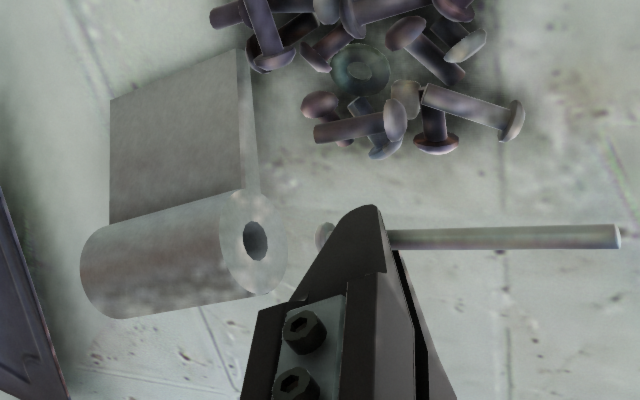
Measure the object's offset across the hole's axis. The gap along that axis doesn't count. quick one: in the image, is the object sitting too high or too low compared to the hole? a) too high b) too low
b
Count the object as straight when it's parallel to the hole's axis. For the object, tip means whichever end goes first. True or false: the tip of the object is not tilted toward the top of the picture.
False
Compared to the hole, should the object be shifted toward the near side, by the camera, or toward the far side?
Toward the near side, 2.8 mm.
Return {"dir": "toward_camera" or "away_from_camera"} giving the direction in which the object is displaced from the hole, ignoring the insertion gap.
{"dir": "away_from_camera"}
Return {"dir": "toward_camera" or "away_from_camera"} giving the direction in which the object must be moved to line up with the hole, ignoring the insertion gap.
{"dir": "toward_camera"}
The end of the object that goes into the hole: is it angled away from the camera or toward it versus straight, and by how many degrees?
Away from the camera, 10°
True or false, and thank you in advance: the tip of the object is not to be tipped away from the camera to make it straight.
True
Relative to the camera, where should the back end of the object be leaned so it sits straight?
Away from the camera
